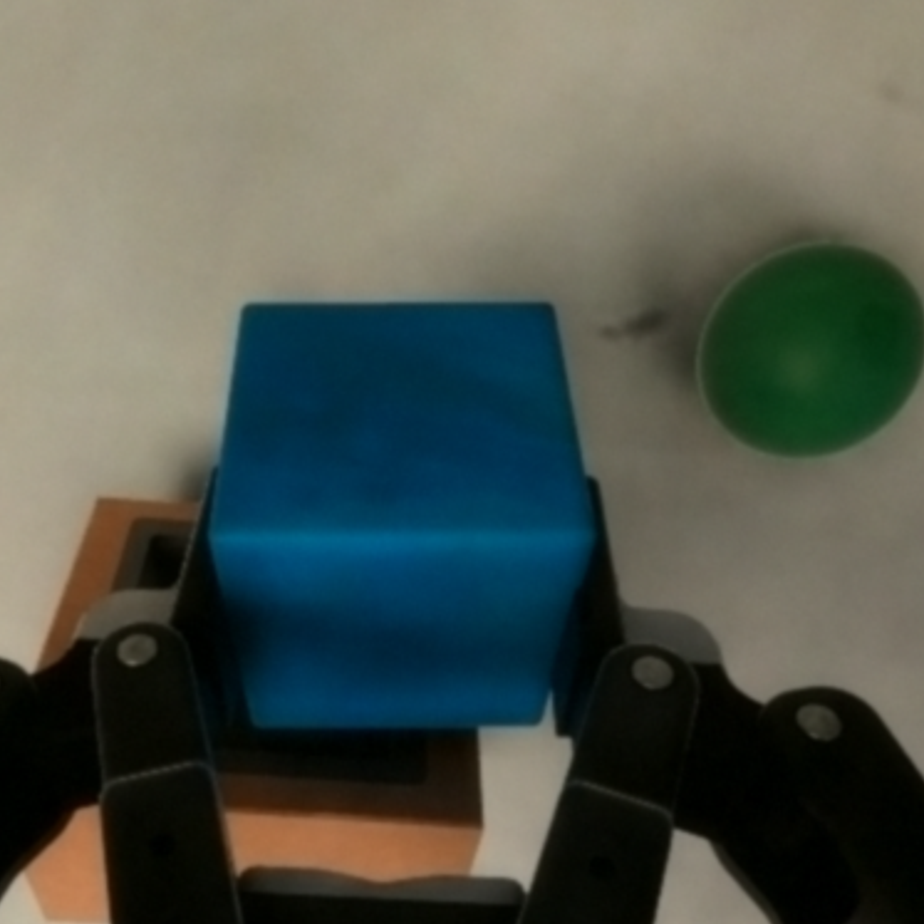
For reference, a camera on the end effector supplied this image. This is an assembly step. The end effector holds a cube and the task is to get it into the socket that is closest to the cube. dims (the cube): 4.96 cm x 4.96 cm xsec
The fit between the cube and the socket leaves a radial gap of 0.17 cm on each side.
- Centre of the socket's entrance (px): (263, 636)
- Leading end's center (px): (395, 613)
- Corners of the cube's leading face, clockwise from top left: (271, 515), (516, 515), (541, 730), (251, 730)
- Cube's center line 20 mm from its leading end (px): (396, 543)
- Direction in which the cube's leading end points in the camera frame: [0.01, 0.57, 0.82]
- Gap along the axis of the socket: 9 mm
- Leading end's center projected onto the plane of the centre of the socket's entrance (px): (390, 645)
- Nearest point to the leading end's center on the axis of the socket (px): (263, 604)

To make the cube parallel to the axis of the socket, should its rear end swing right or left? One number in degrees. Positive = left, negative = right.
-5

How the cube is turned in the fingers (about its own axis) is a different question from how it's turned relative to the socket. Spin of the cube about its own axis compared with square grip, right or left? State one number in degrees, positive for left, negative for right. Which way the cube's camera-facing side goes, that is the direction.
-3

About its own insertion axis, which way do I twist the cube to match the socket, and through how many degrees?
Clockwise, through 2 degrees.

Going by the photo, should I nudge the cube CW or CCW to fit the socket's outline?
Nudge it 2° CW.

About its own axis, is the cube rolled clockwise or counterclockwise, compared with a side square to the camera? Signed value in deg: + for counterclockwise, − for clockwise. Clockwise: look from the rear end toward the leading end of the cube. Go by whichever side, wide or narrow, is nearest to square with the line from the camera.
2

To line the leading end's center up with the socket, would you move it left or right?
Left

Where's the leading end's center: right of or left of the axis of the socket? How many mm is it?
25 mm right

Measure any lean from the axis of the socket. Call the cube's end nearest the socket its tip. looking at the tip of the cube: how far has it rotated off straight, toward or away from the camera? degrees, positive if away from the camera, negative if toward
+6°
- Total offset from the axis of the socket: 25 mm
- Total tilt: 8 degrees
